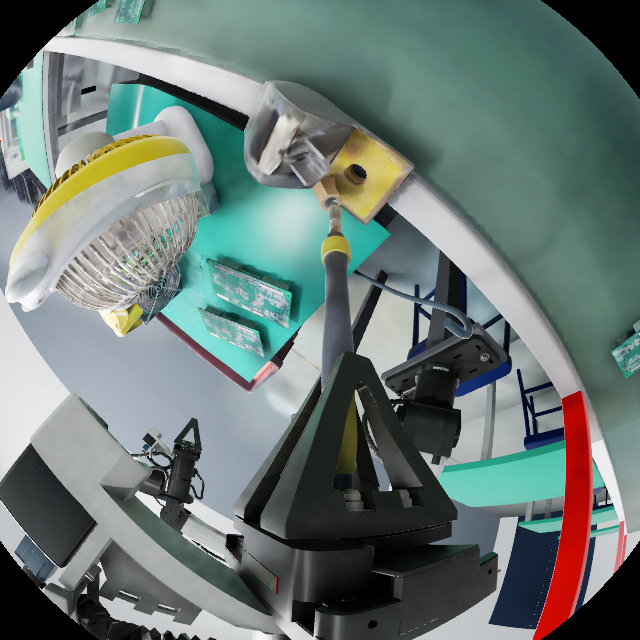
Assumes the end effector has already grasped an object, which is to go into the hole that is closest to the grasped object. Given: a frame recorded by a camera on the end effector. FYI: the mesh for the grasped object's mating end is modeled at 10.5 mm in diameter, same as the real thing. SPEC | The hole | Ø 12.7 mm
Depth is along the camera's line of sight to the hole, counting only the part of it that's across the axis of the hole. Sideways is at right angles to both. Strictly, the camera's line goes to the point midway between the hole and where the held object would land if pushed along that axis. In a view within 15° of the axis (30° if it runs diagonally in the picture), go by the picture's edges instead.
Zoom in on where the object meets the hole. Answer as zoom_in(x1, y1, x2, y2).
zoom_in(290, 180, 390, 280)
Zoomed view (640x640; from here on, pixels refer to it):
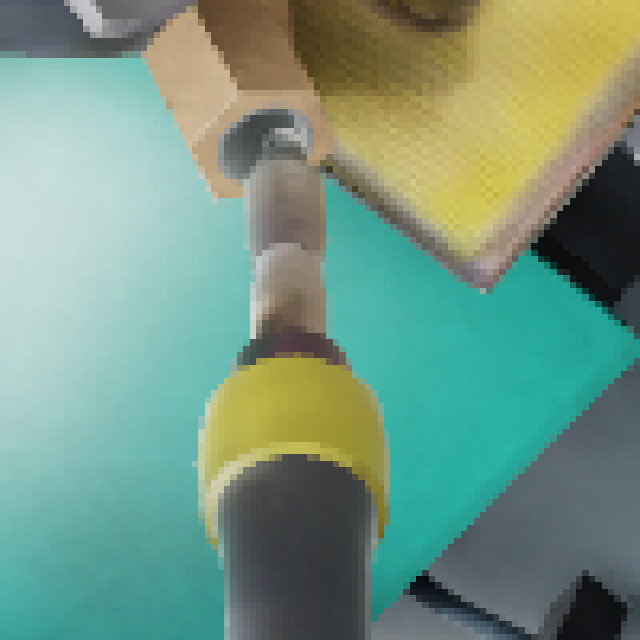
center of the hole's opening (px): [264, 146]
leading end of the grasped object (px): [283, 134]
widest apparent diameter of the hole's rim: 90 px
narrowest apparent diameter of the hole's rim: 65 px
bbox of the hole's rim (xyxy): [221, 110, 308, 180]
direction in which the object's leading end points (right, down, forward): [0.03, -0.80, 0.61]
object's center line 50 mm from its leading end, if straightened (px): [413, 381]
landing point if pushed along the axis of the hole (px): [280, 130]
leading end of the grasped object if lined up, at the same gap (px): [267, 151]
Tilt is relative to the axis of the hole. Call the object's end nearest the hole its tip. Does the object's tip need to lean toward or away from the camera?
It needs to lean toward the camera.
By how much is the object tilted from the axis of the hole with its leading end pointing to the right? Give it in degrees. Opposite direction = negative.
11.7
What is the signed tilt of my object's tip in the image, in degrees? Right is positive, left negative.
11.7°
